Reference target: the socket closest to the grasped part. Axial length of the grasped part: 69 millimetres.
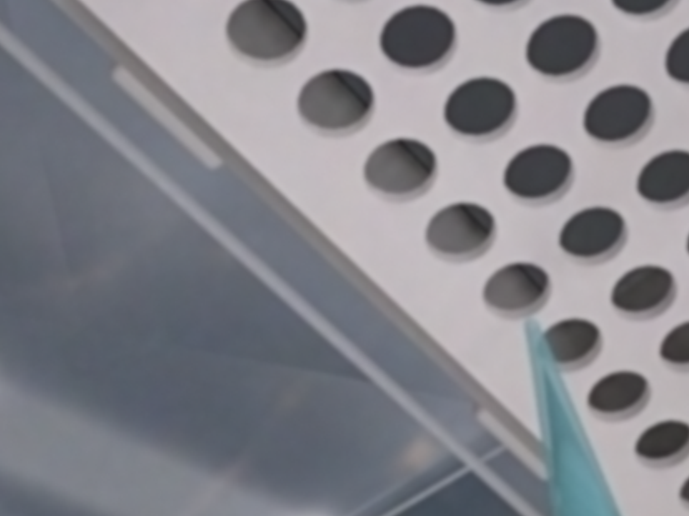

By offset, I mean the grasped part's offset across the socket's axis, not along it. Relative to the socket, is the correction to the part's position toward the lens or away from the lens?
Toward the lens
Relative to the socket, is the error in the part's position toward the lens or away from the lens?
Away from the lens
